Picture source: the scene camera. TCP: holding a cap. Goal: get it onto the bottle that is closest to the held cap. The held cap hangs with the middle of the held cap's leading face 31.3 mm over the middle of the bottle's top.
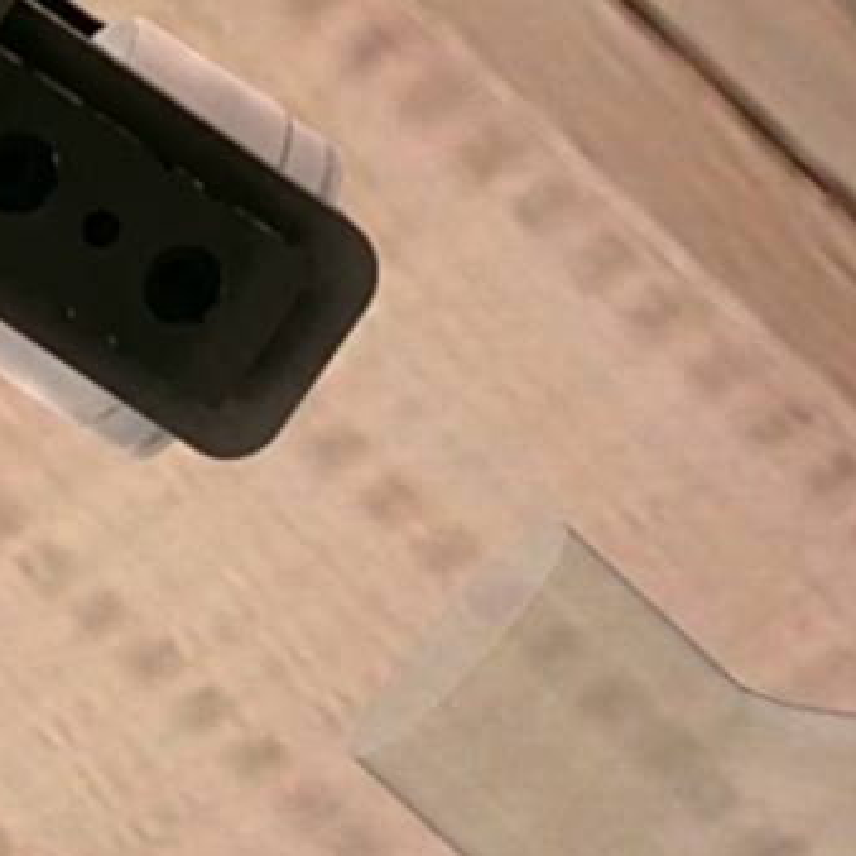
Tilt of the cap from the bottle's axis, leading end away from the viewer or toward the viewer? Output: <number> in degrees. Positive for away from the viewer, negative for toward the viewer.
6
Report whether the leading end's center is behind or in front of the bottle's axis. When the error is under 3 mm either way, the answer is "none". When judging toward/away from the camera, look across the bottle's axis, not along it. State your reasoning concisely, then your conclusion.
Leading end at [234, 304], bottle at [457, 639]
Gap along the axis ≈ 31.3 mm
Pushed straight on, it lands at [508, 557]
Its miss has a component of 18.3 px away from the viewer
Scale that way ≈ 2.32 px/mm
Offset = 18.3 / 2.32 = 7.9 mm
Answer: behind
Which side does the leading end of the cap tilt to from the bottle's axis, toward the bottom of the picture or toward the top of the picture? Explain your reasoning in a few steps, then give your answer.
Leading end at [234, 304]
10 mm back along its center line: [136, 239]
If it were straight, that would be at [146, 223]
The difference has a component of 18.5 px toward the bottom of the picture
At about 12.13 px/mm, that's 18.5 / 12.13 = 1.5 mm
Its rear end leans asin(1.5 / 10) = 9° that way, so its leading end points toward the top of the picture
Answer: up
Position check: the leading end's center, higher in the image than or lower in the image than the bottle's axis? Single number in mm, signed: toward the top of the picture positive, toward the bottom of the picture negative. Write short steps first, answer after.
Leading end at [234, 304], bottle at [457, 639]
Gap along the axis ≈ 31.3 mm
Pushed straight on, it lands at [508, 557]
Its miss has a component of 95.1 px toward the top of the picture
Scale that way ≈ 12.09 px/mm
Offset = 95.1 / 12.09 = 7.9 mm
Answer: 7.9
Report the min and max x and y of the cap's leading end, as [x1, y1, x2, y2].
[127, 149, 345, 460]
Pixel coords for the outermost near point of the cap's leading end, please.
[270, 331]
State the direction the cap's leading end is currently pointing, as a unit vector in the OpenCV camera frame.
[0.82, 0.54, 0.21]
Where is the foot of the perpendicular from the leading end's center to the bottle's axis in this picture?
[179, 383]
